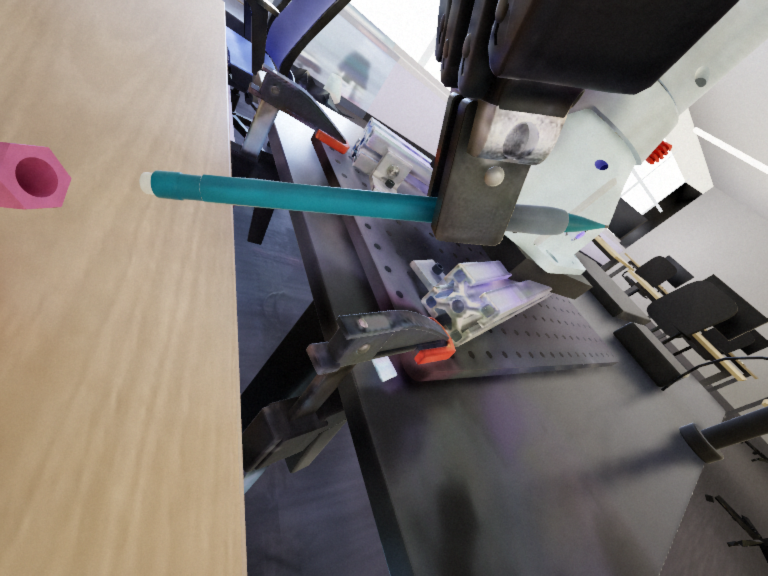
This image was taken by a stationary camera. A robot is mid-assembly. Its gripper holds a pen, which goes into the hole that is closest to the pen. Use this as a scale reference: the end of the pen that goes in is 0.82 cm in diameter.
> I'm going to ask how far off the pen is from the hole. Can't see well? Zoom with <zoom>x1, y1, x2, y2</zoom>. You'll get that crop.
<zoom>0, 10, 280, 290</zoom>
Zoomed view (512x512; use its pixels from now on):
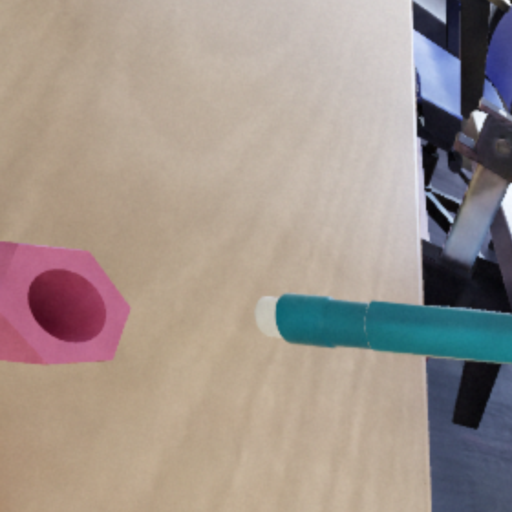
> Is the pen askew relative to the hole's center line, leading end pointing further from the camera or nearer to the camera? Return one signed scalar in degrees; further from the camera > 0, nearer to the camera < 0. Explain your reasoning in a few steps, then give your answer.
If it were straight, the pen would be seen about 51° from end-on
It's seen about 59° from end-on
Its tail end leans 59 - 51 = 8° further from the camera, so its leading end points nearer to the camera
So: -8
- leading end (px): [265, 316]
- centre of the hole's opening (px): [69, 306]
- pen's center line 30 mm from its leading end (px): [455, 334]
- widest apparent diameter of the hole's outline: 85 px
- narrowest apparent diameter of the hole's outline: 66 px
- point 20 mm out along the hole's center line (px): [185, 318]
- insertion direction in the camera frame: [-0.99, -0.11, 0.03]
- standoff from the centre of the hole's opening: 34.1 mm
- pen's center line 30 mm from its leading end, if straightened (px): [444, 334]
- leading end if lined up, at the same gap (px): [267, 326]
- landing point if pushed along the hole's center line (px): [65, 296]
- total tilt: 8°
